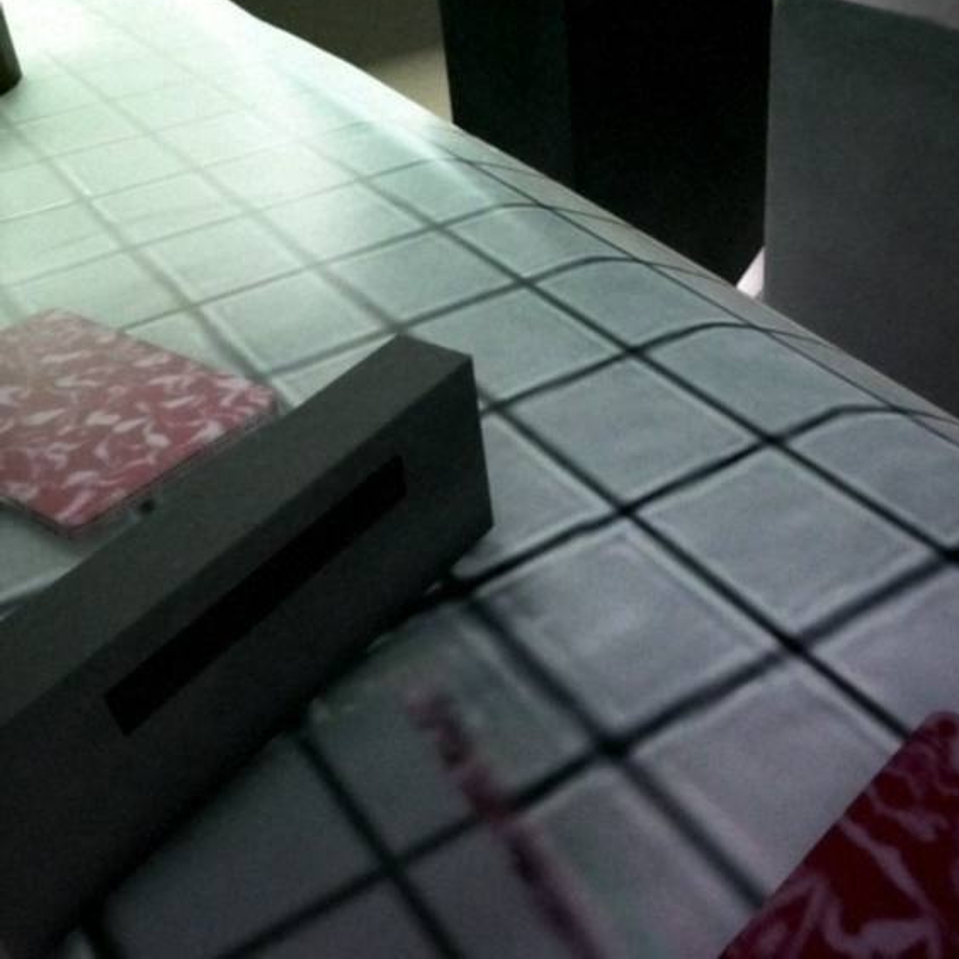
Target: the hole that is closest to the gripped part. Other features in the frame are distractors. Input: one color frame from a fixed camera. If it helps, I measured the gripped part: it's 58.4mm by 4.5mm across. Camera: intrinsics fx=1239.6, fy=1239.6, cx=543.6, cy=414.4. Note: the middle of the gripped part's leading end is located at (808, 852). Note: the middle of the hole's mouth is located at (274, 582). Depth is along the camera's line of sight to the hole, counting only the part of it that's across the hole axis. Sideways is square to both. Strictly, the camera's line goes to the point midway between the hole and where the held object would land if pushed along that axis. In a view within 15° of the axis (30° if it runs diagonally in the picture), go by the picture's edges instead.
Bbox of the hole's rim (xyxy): [103, 451, 408, 741]
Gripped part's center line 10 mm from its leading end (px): (879, 917)
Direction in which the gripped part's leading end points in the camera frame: [-0.71, -0.58, 0.40]
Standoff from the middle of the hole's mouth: 89 mm
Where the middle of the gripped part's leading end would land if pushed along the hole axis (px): (257, 593)
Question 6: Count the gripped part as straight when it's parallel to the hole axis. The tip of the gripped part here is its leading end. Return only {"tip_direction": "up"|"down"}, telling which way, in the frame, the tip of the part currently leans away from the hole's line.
{"tip_direction": "up"}
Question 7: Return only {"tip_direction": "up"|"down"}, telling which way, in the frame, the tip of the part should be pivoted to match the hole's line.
{"tip_direction": "down"}
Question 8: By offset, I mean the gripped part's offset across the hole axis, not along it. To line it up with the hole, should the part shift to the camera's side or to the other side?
the other side
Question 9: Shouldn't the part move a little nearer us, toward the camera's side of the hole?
No
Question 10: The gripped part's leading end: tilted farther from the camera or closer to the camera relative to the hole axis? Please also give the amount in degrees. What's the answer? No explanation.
Closer, 10°
